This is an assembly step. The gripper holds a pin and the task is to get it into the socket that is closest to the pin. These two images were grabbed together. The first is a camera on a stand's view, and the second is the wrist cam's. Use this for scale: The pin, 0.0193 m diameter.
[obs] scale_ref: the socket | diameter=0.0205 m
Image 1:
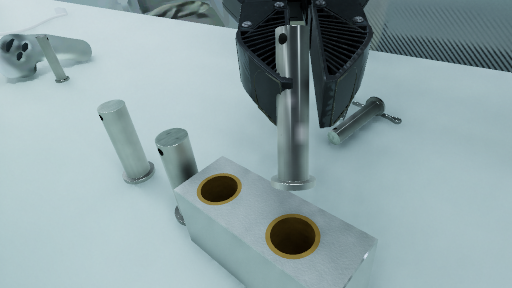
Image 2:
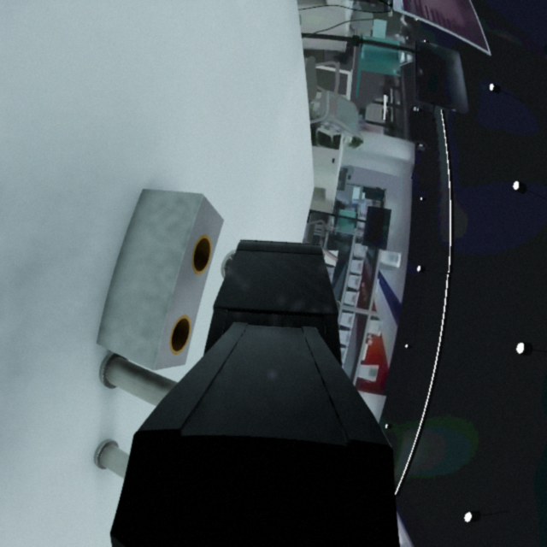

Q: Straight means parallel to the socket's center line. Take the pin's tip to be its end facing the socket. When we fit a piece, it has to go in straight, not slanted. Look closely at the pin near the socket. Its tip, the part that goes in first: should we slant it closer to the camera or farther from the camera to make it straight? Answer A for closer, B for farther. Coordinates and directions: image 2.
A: A
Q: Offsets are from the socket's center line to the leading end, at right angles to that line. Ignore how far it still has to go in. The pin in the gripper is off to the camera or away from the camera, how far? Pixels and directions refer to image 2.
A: To the camera, 7 mm.
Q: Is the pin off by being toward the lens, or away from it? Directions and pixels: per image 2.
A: Toward the lens, 7 mm.
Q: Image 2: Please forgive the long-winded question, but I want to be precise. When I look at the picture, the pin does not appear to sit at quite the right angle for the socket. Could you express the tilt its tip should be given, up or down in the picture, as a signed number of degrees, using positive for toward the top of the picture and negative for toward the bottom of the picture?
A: -11°
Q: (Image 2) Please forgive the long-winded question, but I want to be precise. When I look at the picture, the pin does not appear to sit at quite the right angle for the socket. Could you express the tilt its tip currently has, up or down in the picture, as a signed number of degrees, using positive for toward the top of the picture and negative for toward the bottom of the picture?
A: +11°
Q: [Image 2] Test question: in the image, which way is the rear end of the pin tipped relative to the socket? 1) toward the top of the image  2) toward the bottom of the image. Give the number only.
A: 2
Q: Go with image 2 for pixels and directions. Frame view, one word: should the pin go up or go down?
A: up
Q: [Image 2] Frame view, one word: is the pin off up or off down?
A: down
